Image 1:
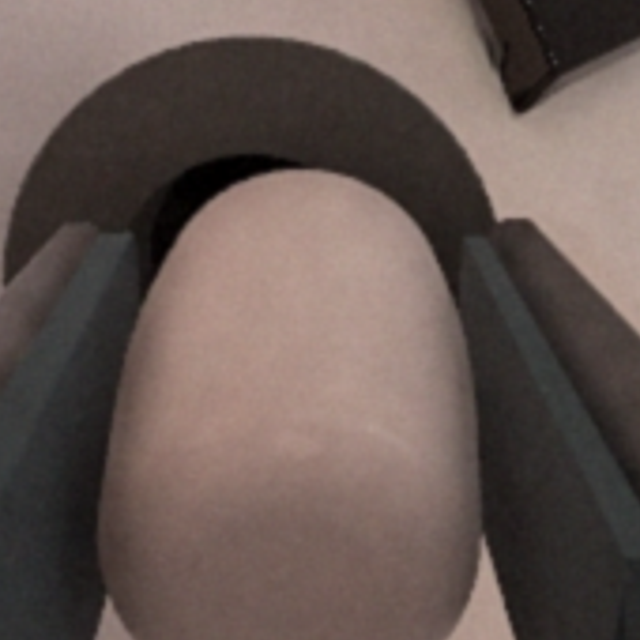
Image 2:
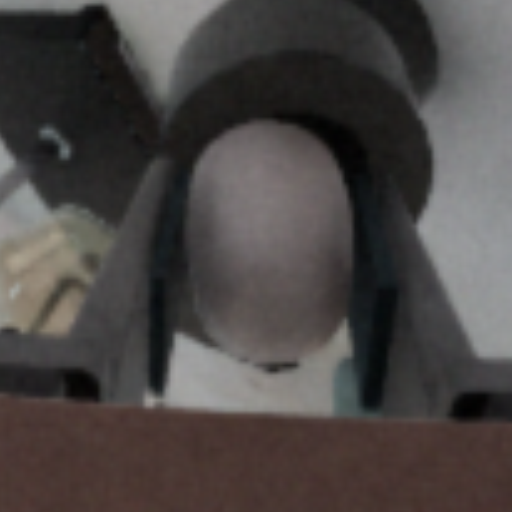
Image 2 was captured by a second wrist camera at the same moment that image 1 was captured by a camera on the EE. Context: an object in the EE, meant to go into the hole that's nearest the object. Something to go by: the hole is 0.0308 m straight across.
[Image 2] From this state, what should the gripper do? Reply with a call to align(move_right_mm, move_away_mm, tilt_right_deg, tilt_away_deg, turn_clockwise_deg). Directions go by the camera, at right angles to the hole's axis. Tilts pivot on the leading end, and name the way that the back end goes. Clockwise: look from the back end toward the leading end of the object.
align(5.6, 0.7, -1, 8, 0)
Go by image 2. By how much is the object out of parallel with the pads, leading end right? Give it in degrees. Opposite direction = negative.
-1
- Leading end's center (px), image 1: (302, 304)
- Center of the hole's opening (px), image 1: (252, 294)
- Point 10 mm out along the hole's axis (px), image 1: (244, 318)
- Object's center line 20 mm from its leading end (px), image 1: (297, 396)
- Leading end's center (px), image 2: (266, 191)
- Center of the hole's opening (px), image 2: (294, 181)
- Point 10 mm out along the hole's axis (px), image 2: (297, 209)
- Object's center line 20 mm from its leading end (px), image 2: (269, 239)
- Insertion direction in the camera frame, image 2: [0.04, -0.61, 0.79]
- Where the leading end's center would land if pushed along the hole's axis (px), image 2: (266, 179)
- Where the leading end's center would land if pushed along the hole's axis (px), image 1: (303, 294)
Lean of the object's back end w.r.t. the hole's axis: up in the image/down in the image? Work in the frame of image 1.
Down
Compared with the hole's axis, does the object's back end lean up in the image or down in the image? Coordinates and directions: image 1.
Down
